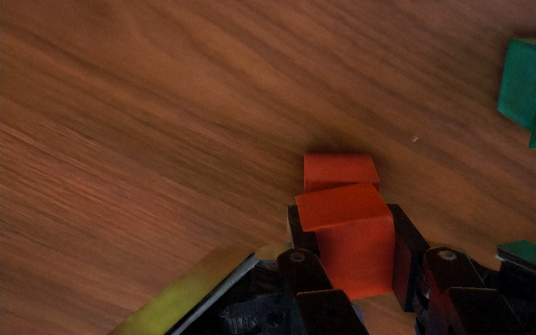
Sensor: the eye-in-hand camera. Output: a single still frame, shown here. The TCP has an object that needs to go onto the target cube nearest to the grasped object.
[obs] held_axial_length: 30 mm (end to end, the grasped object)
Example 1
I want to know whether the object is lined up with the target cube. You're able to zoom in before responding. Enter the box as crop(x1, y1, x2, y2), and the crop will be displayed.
crop(270, 130, 430, 290)
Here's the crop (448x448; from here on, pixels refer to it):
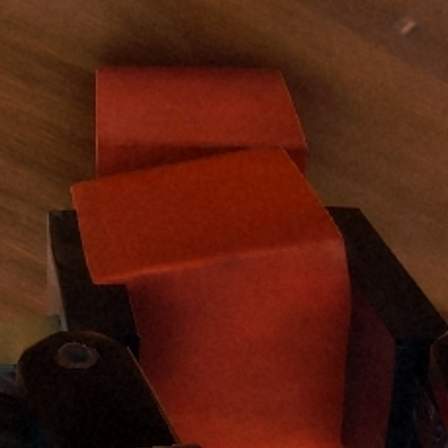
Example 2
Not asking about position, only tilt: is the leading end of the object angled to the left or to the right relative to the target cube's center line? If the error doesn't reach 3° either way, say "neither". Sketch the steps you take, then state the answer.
Leading end at x=189, y=255
30 mm back along its center line: x=233, y=364
If it were straight, that would be at x=205, y=380
The difference has a component of 29.6 px to the right
At about 8.67 px/mm, that's 29.6 / 8.67 = 3.4 mm
Its rear end leans asin(3.4 / 30) = 7° that way, so its leading end points to the left
Answer: left
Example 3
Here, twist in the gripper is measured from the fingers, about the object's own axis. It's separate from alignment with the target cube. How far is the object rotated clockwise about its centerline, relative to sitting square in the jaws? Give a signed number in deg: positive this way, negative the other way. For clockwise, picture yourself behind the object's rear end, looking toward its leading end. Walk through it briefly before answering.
Across its leading end, its midline runs from x=86, y=275 to x=293, y=236
Square in the fingers, that would run from x=84, y=256 to x=293, y=254
So it's rolled about 11° anticlockwise
Answer: -11
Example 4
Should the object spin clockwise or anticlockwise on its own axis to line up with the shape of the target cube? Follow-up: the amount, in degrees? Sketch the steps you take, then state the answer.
Across its leading end, its midline runs from x=86, y=275 to x=293, y=236
Matched to the target cube, that would run from x=84, y=258 to x=293, y=252
So it's rolled about 10° anticlockwise
Answer: 10° clockwise
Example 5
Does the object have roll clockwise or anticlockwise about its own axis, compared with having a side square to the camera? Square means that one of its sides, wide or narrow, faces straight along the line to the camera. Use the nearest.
clockwise
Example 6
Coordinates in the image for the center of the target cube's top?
x=197, y=239
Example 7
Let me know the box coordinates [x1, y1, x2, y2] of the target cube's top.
[93, 142, 309, 332]
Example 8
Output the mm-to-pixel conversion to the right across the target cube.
7.2
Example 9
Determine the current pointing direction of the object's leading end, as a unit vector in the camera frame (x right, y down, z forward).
[-0.02, -0.31, 0.95]
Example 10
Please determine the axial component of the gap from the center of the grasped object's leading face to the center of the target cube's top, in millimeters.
2.8
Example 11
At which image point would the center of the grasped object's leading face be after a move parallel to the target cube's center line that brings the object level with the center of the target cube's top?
x=188, y=246
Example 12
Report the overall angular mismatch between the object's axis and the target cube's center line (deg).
7
